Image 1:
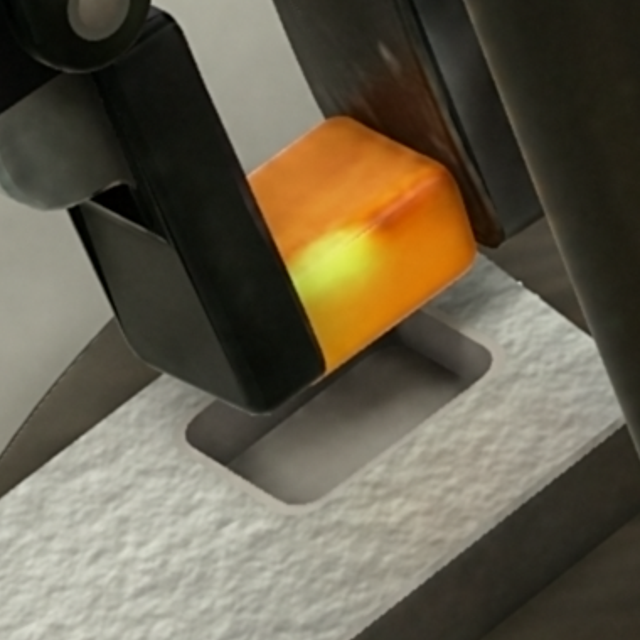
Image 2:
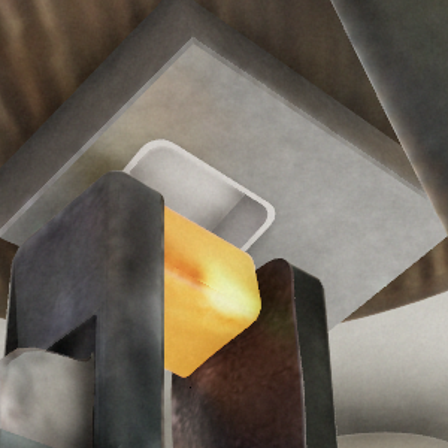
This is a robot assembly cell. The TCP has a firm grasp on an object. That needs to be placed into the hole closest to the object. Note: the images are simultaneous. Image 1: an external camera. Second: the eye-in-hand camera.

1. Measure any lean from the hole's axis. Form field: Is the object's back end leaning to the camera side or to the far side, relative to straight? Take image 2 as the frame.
The back end leans 1.7° to the far side.
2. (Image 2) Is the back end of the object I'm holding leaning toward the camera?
No.
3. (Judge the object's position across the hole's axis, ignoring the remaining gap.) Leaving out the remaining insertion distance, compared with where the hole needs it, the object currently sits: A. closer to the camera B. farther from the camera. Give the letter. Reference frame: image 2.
A
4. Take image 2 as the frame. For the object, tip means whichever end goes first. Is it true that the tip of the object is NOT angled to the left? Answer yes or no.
yes
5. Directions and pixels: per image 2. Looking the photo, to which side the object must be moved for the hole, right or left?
Right
